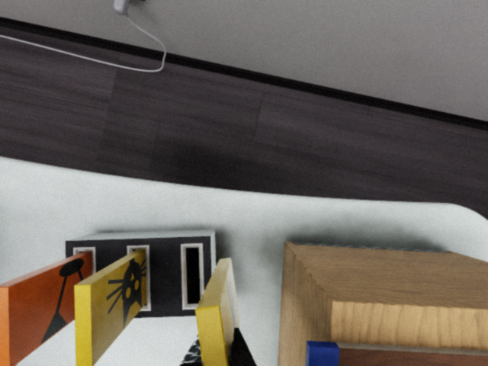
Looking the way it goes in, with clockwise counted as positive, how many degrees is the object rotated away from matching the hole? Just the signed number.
-7
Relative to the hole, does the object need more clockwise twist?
Yes.
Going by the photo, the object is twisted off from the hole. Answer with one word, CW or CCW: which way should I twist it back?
CW
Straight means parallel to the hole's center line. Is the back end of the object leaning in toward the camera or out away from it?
toward
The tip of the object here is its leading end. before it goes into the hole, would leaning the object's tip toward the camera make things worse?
no
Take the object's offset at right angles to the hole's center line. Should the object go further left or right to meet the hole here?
left
